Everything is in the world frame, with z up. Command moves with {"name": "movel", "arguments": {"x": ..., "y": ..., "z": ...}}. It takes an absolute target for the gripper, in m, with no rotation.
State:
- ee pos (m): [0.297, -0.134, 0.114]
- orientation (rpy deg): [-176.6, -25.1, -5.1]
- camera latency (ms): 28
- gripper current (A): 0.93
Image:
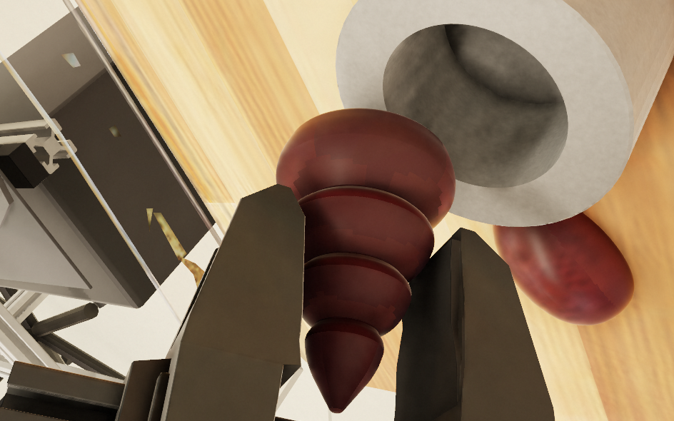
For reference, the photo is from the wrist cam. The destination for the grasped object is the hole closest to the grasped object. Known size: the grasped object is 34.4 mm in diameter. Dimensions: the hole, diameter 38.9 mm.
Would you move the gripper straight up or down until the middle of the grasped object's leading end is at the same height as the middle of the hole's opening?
{"name": "movel", "arguments": {"x": 0.297, "y": -0.134, "z": 0.098}}
